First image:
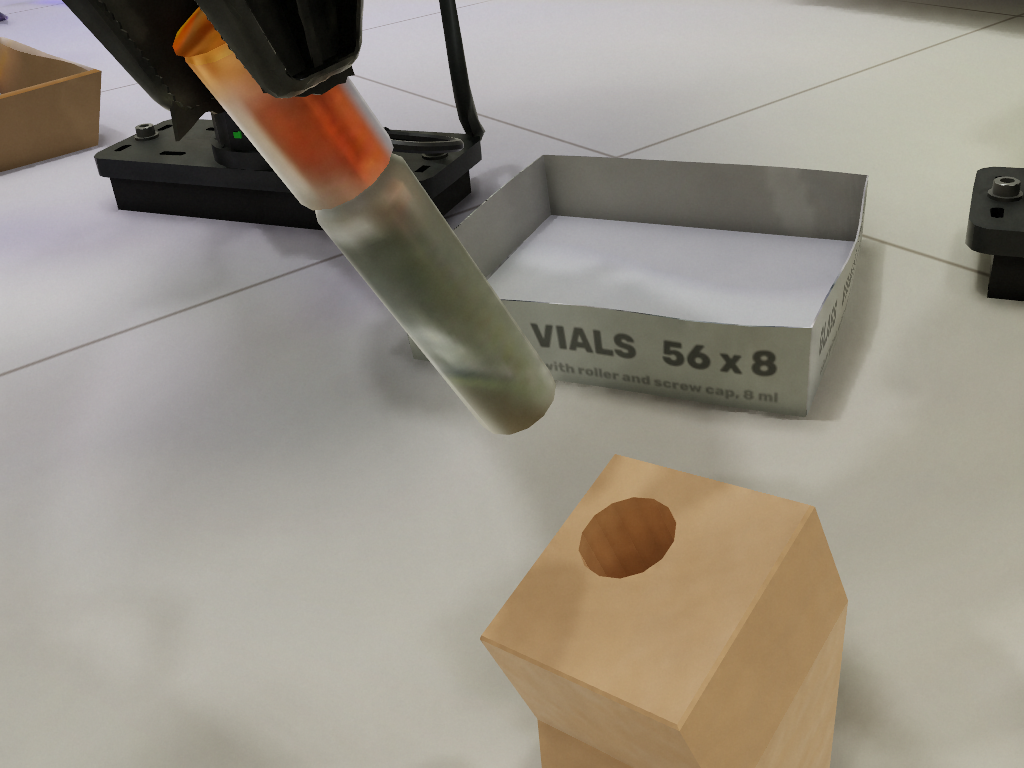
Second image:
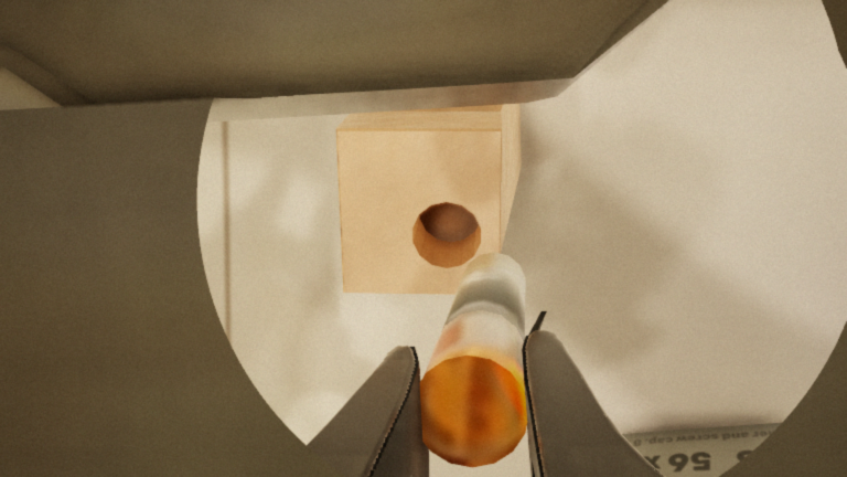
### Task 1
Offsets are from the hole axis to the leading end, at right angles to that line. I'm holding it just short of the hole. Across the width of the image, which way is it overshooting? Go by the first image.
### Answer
To the left.
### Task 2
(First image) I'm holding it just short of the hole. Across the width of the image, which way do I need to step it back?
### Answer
To the right.
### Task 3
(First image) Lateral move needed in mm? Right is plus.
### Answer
5.3 mm
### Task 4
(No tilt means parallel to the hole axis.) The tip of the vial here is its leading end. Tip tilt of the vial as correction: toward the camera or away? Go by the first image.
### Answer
As correction, the tip should be tilted 7° toward the camera.
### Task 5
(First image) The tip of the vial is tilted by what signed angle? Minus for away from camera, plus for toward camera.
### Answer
-7°
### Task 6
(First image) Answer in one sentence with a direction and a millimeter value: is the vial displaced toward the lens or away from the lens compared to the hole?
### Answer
It is displaced 11.1 mm away from the lens.
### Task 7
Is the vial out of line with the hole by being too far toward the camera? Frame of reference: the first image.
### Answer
No
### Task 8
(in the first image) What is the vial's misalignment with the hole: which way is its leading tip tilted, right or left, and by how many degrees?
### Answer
Right, 5 degrees
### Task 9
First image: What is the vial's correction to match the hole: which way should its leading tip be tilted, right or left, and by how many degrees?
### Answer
Left, 5 degrees
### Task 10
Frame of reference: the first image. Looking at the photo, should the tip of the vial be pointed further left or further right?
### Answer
It should be pointed further left.
